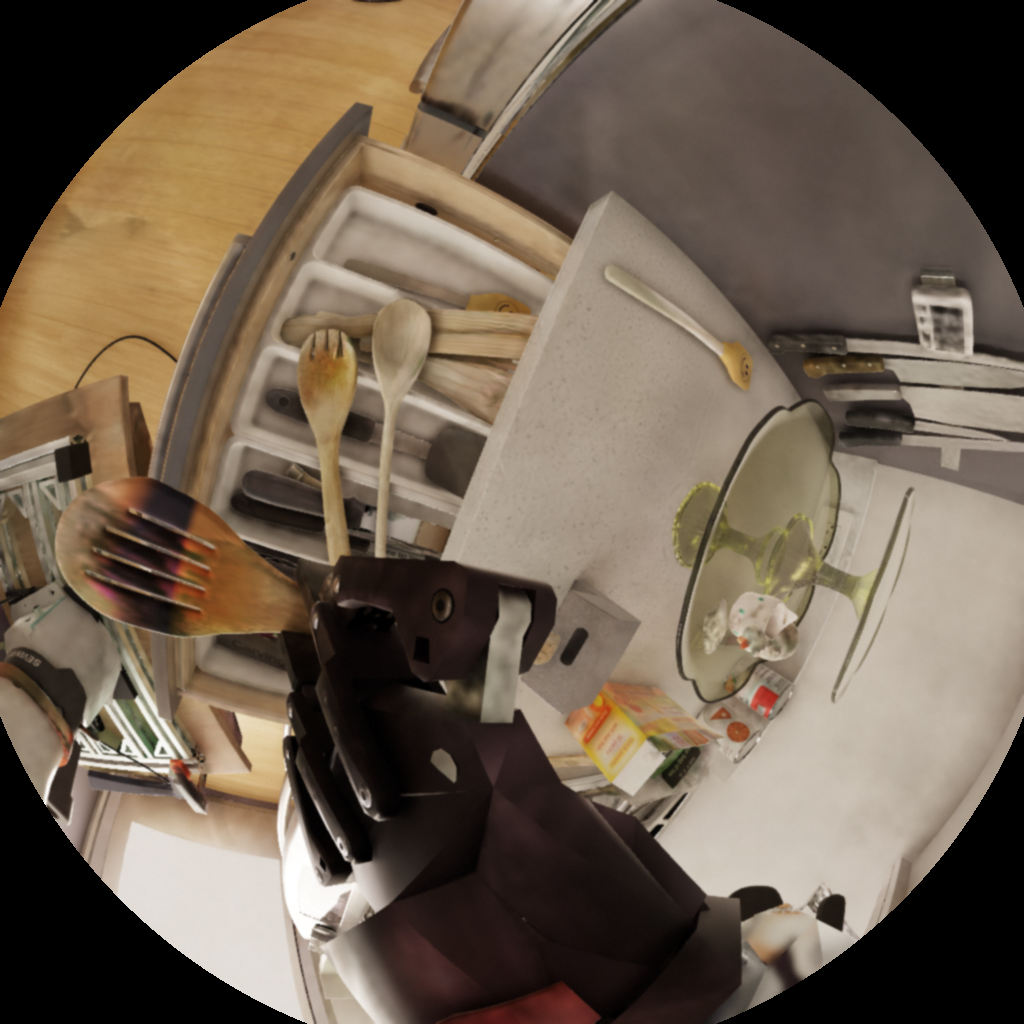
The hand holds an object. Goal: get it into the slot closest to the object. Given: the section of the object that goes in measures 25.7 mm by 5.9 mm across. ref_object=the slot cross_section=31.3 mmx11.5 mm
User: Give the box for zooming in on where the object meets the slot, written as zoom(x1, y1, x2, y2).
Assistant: zoom(510, 600, 610, 700)
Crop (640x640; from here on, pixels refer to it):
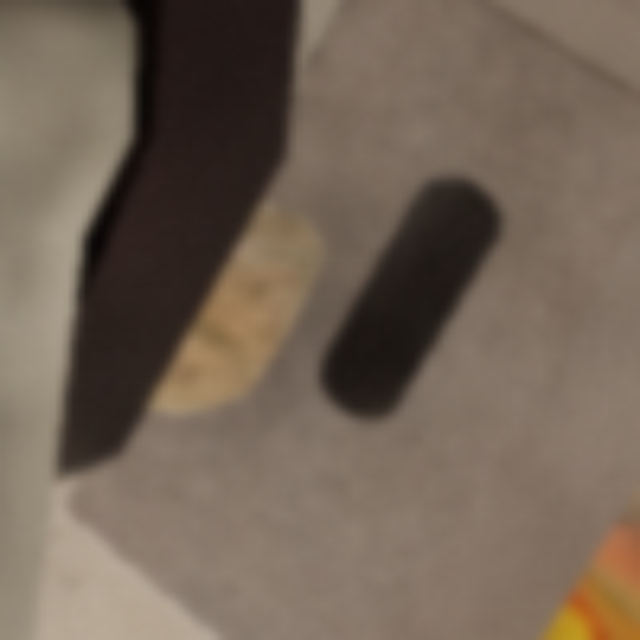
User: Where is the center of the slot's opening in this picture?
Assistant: (408, 299)
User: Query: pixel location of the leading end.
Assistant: (284, 314)
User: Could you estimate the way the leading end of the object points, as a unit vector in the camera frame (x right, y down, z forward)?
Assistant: [0.68, 0.32, 0.66]
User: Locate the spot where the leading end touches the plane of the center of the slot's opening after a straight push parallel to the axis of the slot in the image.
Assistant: (349, 312)
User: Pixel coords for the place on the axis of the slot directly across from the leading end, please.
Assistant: (345, 302)
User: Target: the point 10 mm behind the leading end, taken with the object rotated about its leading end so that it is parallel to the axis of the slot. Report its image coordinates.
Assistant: (236, 316)
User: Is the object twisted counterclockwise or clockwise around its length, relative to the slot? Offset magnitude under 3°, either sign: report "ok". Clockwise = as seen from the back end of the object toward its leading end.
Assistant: ok
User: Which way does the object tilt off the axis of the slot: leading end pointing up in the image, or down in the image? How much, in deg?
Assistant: Down, 4°
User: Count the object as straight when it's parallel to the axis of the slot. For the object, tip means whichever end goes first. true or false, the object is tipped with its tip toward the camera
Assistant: true
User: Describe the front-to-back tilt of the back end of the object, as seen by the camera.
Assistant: Leaning away from the camera
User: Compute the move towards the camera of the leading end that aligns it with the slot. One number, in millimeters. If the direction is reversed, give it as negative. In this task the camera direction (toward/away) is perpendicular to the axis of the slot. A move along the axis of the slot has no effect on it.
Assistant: 7.7
